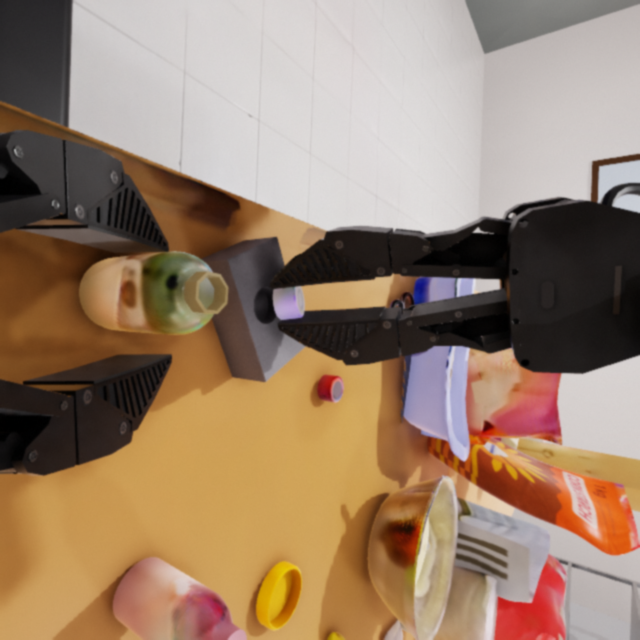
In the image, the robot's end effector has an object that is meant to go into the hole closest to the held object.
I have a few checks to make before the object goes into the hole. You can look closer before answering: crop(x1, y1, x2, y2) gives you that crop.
crop(230, 270, 330, 370)
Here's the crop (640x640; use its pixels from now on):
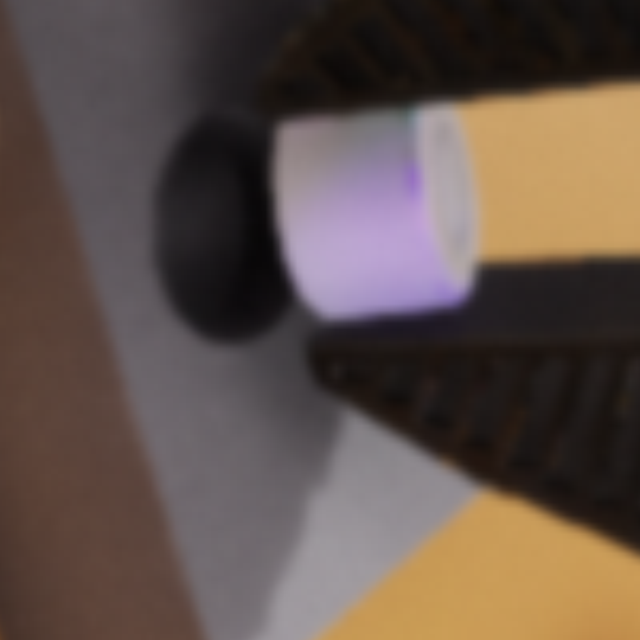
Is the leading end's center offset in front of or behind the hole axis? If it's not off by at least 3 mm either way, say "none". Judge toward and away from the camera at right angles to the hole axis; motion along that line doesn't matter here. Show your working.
Leading end at [308, 207], hole at [234, 227]
Gap along the axis ≈ 5.0 mm
Pushed straight in, it lands at [270, 207]
Its miss has a component of 36.3 px away from the viewer
Scale that way ≈ 6.51 px/mm
Offset = 36.3 / 6.51 = 5.6 mm
So: Behind
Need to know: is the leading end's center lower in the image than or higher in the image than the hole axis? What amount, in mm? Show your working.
Leading end at [308, 207], hole at [234, 227]
Gap along the axis ≈ 5.0 mm
Pushed straight in, it lands at [270, 207]
Its miss has a component of 19.6 px toward the top of the picture
Scale that way ≈ 9.83 px/mm
Offset = 19.6 / 9.83 = 2.0 mm
So: 2.0 mm higher
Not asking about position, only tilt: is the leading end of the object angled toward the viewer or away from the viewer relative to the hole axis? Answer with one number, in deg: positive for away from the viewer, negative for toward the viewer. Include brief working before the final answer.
If it were straight, the object would be seen about 50° from end-on
It's seen about 72° from end-on
Its tail end leans 72 - 50 = 22° away from the viewer, so its leading end points toward the viewer
So: -22
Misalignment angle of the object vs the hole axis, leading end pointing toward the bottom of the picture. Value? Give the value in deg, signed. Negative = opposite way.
+7
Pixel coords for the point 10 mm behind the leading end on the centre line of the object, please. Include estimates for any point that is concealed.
[402, 196]
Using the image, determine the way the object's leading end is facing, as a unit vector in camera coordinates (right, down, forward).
[-0.97, 0.11, 0.21]
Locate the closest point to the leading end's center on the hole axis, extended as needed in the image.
[272, 227]
